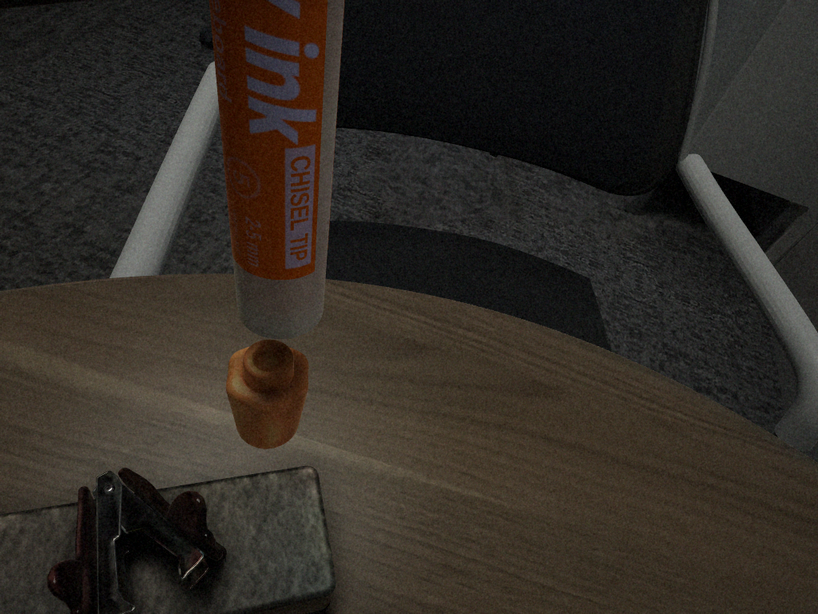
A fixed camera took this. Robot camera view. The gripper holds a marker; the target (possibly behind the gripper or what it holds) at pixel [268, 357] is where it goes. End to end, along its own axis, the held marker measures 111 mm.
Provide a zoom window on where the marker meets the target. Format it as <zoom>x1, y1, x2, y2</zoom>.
<zoom>140, 170, 440, 470</zoom>
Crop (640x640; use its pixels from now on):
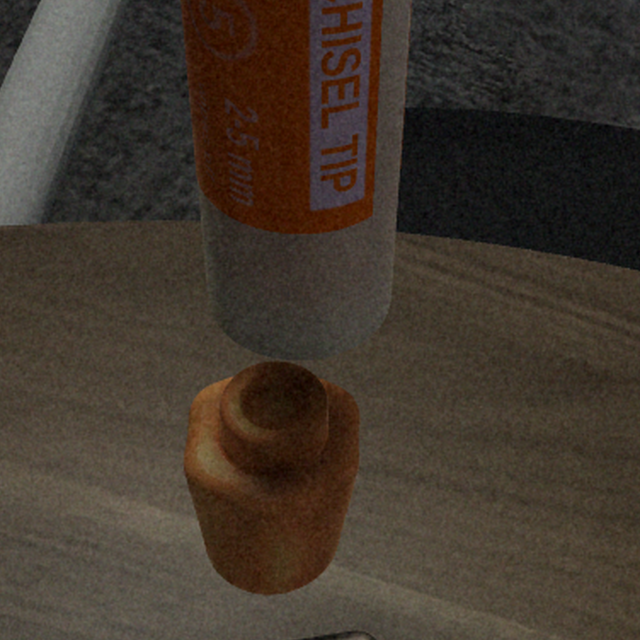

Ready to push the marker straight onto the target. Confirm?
Not yet. Tilt the marker's top 5° to the near side, pivoting on its lower end. Move the marker 2.3 mm left and 4.9 mm to the near side. Then push it straight on.

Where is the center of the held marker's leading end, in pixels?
(301, 295)

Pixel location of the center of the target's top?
(274, 400)

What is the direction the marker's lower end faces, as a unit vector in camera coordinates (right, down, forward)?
[-0.16, 0.70, 0.70]

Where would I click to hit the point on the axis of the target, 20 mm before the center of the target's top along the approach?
(276, 274)

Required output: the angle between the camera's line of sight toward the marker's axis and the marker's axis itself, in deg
44

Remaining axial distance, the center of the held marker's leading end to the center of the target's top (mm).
11.2 mm

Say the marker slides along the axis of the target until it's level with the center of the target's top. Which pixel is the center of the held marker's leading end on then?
(298, 362)

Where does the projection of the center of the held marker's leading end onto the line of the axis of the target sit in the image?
(275, 334)

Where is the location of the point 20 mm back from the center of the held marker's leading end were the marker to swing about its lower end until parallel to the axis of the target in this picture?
(306, 147)

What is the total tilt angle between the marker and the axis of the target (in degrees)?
5
